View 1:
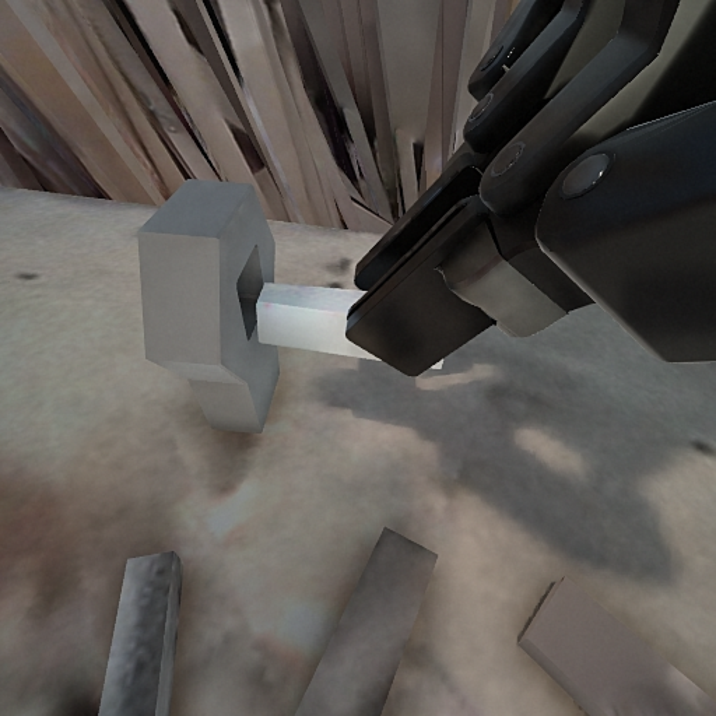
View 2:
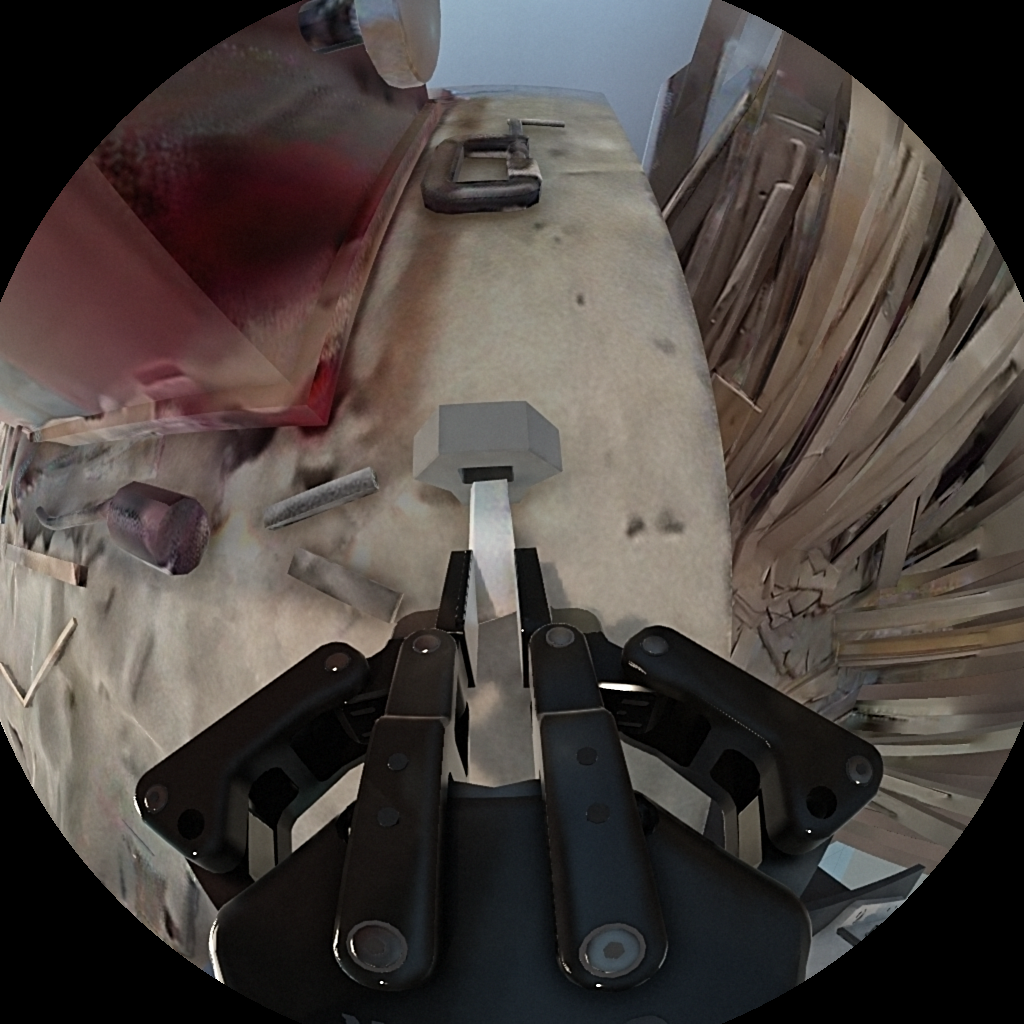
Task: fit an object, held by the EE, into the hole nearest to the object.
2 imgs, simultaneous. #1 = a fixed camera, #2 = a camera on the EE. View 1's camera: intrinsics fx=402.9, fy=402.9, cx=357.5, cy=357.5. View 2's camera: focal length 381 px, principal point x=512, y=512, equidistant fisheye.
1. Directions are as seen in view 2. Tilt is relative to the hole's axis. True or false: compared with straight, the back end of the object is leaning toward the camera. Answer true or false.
false
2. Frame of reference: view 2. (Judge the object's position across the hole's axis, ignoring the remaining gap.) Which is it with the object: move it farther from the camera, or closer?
Move it closer to the camera, 6 mm.
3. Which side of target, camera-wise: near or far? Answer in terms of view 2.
Far.
